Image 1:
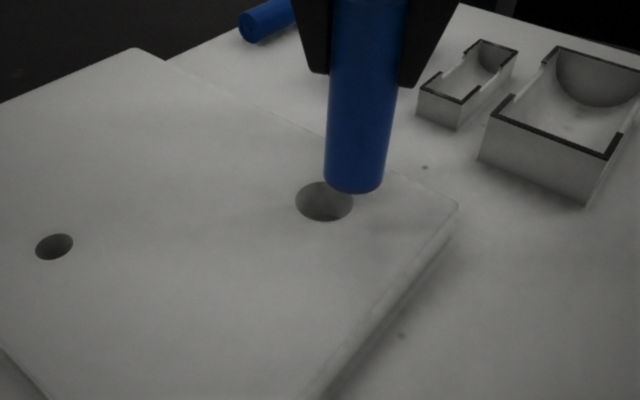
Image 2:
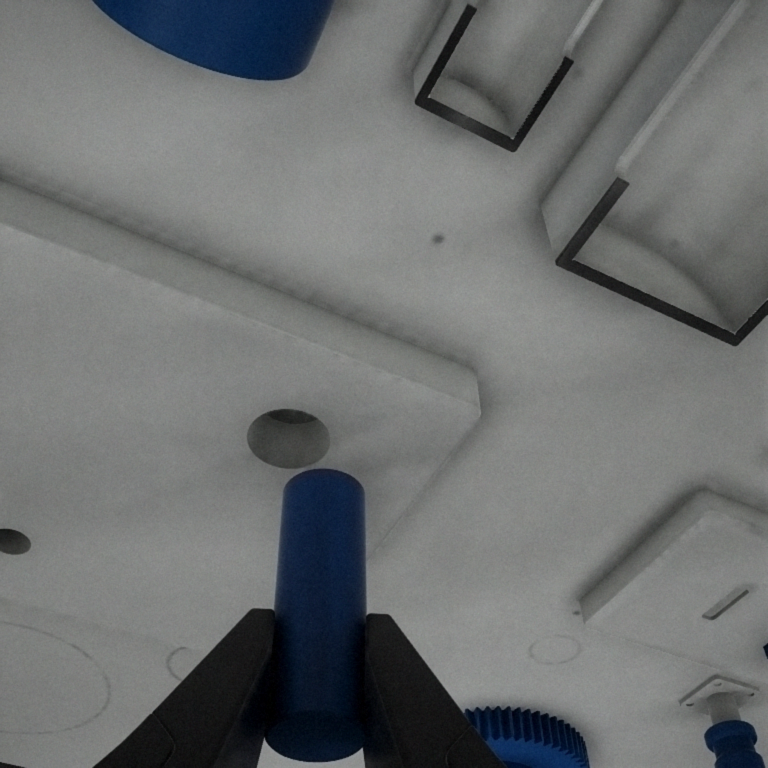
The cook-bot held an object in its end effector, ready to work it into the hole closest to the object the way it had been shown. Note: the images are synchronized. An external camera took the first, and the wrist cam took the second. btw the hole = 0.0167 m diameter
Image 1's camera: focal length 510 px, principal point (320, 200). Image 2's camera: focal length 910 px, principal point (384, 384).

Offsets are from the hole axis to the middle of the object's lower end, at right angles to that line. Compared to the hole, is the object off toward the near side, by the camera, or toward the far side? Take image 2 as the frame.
Toward the far side, 1.3 mm.

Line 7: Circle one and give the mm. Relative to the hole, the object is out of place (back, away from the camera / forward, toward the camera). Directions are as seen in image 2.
Back, away from the camera, 1.3 mm

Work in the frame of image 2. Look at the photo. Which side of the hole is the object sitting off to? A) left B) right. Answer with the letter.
B

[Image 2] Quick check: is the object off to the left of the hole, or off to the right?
It's off to the right.

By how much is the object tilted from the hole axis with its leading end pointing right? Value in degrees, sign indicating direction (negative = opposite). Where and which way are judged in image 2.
-1

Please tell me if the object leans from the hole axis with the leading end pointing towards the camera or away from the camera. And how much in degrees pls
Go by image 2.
Towards, 1 degree
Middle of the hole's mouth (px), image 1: (324, 200)
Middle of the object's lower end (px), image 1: (352, 175)
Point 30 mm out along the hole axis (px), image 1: (328, 112)
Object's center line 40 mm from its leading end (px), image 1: (367, 34)
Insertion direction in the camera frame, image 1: [-0.03, 0.73, 0.68]
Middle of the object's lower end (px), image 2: (324, 494)
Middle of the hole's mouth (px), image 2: (288, 440)
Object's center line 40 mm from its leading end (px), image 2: (315, 681)
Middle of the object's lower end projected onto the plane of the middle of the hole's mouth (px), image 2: (327, 447)
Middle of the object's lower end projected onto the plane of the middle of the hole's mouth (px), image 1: (349, 209)
